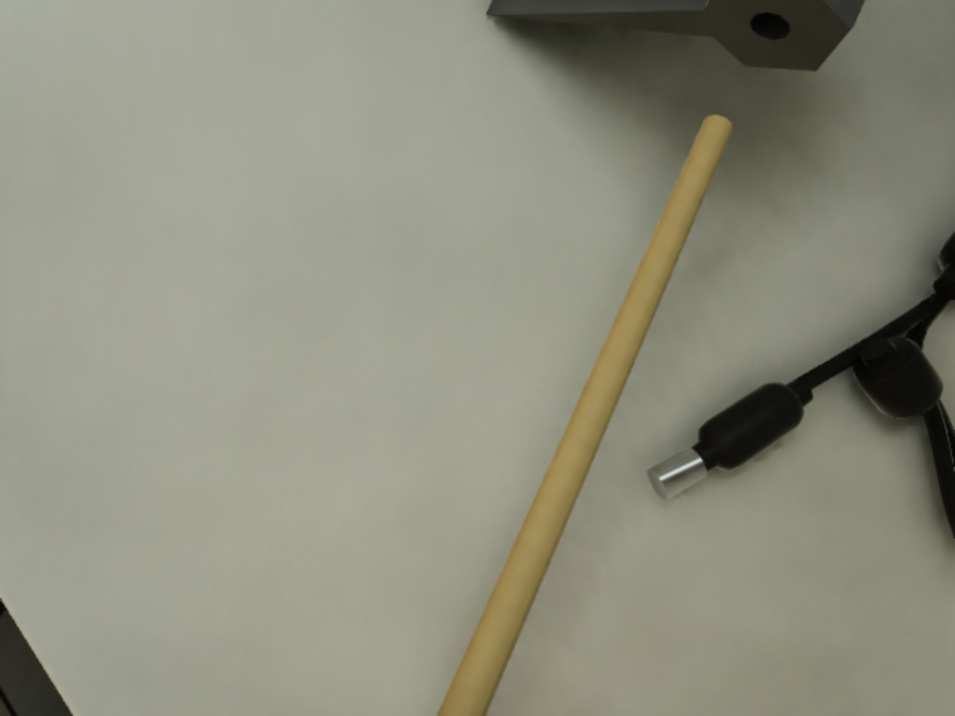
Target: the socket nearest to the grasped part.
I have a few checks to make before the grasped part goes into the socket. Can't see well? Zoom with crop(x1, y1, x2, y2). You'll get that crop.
crop(550, 0, 940, 390)
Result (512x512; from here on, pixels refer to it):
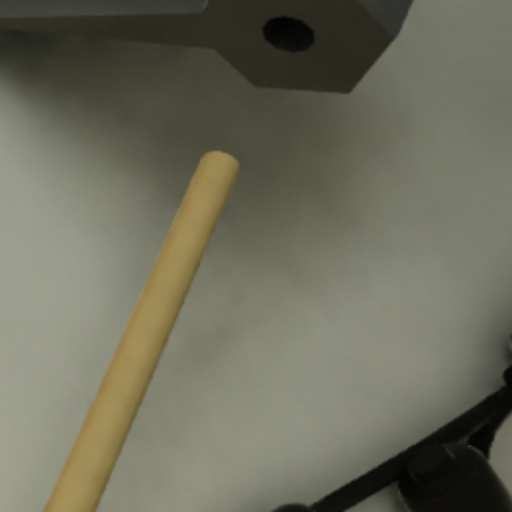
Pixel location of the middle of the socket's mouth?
(288, 34)
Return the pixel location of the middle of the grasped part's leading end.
(220, 163)
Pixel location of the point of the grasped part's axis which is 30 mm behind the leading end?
(119, 396)
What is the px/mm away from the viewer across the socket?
6.4
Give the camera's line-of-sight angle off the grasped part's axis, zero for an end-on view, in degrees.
56 deg
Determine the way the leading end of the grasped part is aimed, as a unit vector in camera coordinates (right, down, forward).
[0.42, -0.88, 0.20]
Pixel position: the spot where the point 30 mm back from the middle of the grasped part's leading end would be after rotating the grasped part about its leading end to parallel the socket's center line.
(114, 402)
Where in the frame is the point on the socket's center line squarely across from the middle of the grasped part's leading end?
(248, 125)
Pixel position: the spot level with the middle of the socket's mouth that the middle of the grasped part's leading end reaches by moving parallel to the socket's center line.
(257, 79)
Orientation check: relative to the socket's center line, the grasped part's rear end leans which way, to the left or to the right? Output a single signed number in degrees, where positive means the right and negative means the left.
0
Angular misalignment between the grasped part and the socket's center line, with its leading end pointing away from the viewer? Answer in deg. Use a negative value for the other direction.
5
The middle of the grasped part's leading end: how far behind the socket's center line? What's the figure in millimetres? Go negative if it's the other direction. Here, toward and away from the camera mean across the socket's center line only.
9.0
